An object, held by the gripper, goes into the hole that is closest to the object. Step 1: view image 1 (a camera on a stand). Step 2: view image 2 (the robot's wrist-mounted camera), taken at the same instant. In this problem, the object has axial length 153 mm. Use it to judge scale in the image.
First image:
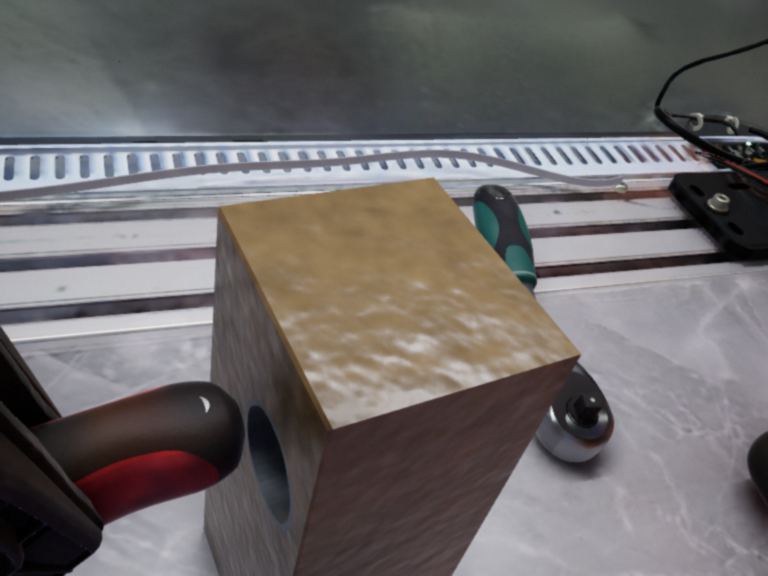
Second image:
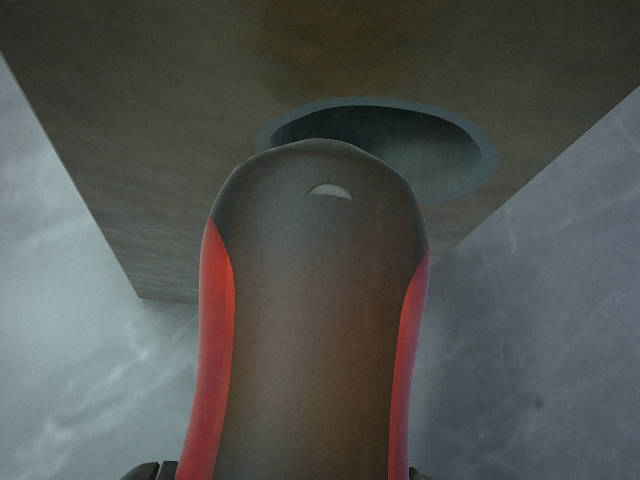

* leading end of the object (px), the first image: x=239, y=418
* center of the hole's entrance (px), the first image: x=267, y=463
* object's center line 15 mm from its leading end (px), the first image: x=158, y=446
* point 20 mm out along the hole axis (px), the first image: x=161, y=496
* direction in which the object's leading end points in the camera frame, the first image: [0.89, -0.26, 0.38]
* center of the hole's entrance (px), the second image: x=374, y=161
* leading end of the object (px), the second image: x=326, y=154
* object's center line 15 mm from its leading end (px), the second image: x=309, y=317
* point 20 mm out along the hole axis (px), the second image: x=360, y=348
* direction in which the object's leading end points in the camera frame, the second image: [0.10, -0.97, 0.21]
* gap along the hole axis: 4.0 mm
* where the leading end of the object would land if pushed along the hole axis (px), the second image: x=330, y=115
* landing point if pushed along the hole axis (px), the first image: x=260, y=412

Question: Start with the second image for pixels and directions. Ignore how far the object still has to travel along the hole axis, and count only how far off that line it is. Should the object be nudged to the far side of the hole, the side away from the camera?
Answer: Yes

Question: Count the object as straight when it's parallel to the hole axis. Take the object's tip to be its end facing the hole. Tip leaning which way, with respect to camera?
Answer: Toward the camera.

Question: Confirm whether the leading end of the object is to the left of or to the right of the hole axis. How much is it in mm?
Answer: 4.8 mm left

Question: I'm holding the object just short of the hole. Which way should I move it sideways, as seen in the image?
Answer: Right.

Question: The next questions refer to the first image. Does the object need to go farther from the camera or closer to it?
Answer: Farther from the camera, by 4.0 mm.

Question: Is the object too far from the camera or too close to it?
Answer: Too close to the camera, by 4.0 mm.
